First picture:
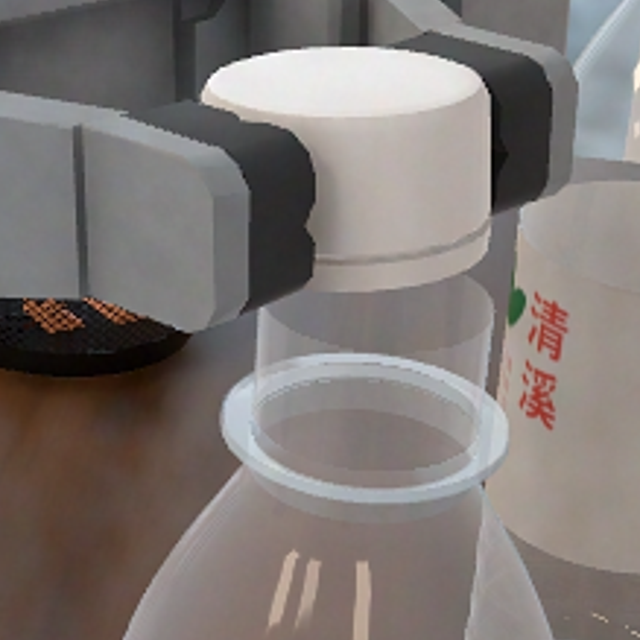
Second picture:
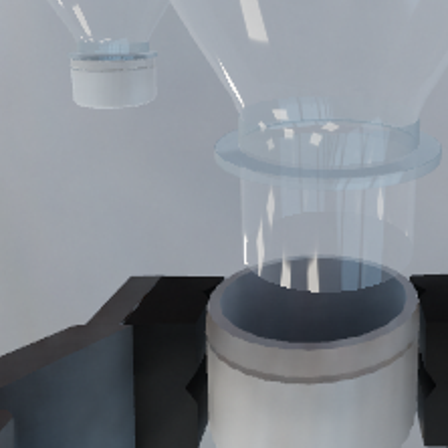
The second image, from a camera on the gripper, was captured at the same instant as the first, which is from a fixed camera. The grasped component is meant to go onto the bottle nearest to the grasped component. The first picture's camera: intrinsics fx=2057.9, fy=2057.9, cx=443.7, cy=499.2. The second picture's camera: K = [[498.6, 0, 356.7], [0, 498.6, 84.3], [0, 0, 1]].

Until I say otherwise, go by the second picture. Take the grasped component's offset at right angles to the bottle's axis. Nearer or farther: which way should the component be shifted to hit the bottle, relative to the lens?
Farther

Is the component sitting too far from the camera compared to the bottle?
No

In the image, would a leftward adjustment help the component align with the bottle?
No

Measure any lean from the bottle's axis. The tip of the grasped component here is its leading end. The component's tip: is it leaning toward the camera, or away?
away
